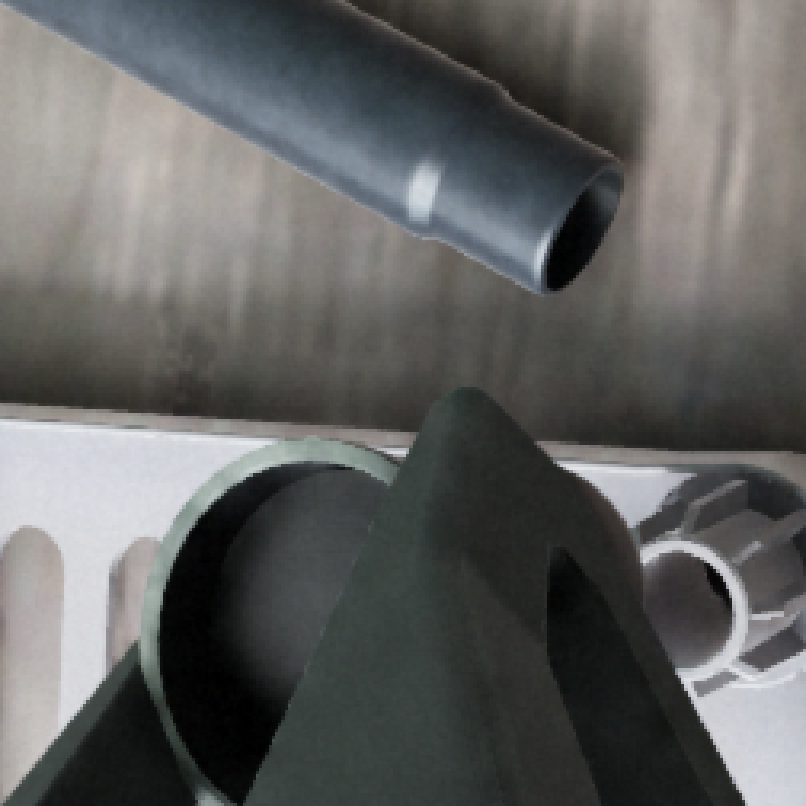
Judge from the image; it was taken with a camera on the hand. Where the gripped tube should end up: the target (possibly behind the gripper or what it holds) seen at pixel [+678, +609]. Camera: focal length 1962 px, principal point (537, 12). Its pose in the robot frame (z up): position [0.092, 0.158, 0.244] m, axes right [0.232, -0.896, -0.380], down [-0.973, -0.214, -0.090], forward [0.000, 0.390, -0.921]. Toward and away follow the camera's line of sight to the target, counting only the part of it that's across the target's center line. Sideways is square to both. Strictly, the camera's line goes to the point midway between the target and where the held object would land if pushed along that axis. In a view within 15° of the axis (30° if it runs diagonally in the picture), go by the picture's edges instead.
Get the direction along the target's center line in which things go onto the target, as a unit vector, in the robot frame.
[0.00, 0.00, -1.00]

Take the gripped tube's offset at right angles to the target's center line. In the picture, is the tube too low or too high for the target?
It's too high in the picture.

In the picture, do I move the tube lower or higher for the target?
Move it lower in the picture.

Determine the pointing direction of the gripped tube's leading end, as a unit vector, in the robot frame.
[-0.08, -0.03, -1.00]

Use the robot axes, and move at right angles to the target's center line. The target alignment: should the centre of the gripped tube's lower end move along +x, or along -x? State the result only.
-x

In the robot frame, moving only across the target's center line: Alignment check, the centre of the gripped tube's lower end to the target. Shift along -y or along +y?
-y

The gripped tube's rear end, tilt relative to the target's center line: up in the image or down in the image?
Up

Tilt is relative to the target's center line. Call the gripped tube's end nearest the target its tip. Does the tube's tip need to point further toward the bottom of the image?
No
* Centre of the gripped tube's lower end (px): (530, 590)
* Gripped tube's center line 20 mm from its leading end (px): (431, 613)
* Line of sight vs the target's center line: 21°
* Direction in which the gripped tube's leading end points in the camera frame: [0.38, 0.18, 0.91]
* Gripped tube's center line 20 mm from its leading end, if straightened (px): (432, 636)
